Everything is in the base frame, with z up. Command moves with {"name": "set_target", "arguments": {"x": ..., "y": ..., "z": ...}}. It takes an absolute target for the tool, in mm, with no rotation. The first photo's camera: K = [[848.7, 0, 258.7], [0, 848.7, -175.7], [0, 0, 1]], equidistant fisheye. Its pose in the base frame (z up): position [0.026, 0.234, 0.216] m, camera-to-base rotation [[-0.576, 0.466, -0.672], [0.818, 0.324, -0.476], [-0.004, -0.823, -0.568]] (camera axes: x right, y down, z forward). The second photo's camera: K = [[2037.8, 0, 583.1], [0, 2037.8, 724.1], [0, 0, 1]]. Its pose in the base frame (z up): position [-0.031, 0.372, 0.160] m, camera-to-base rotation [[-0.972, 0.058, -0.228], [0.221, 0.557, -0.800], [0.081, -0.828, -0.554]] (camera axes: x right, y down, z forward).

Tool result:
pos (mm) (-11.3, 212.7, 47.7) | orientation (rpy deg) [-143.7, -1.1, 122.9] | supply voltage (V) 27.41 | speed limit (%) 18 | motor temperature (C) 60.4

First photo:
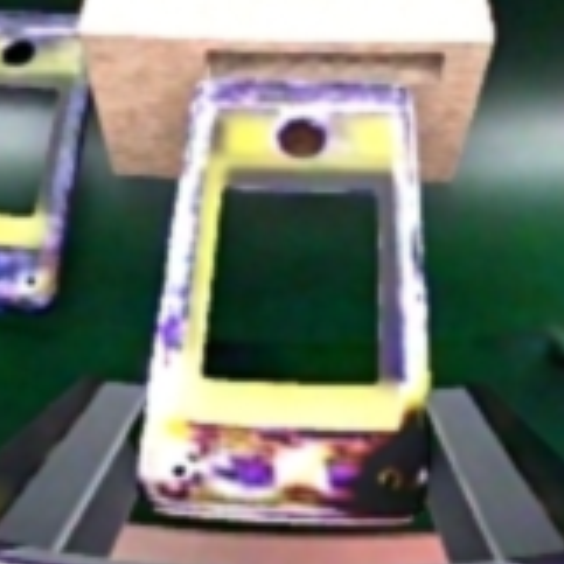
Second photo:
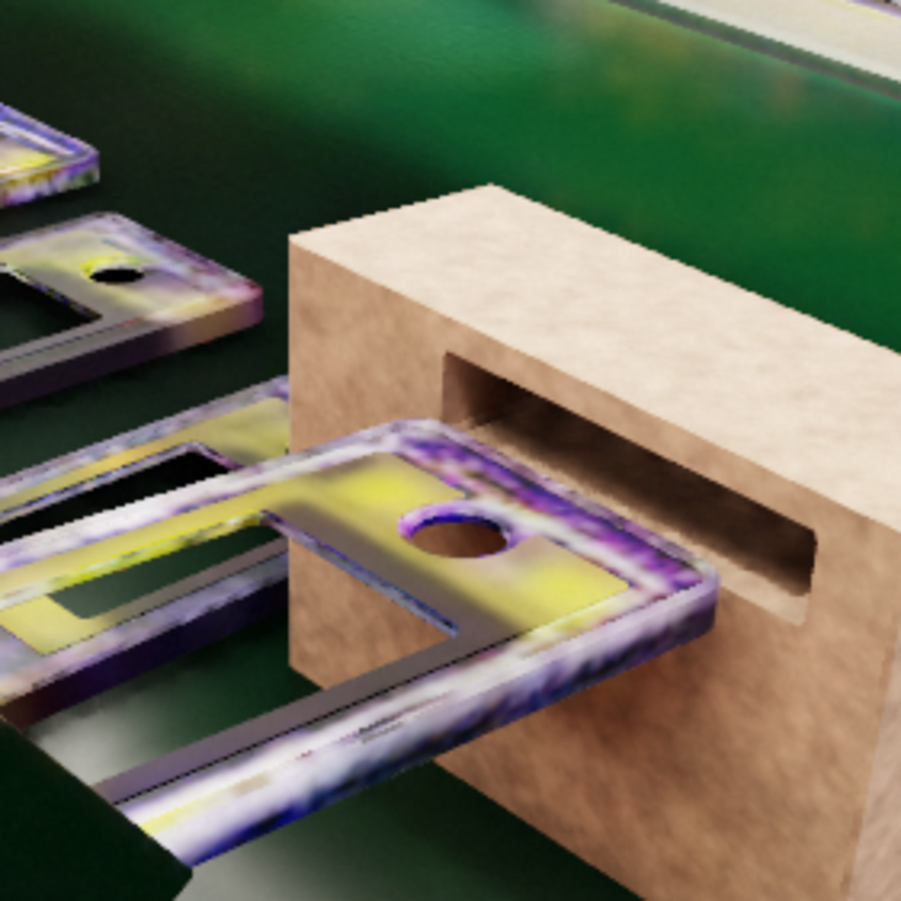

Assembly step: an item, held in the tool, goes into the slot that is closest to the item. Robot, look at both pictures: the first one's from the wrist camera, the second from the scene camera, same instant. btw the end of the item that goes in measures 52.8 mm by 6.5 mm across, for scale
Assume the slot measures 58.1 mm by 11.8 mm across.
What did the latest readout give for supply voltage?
27.41 V
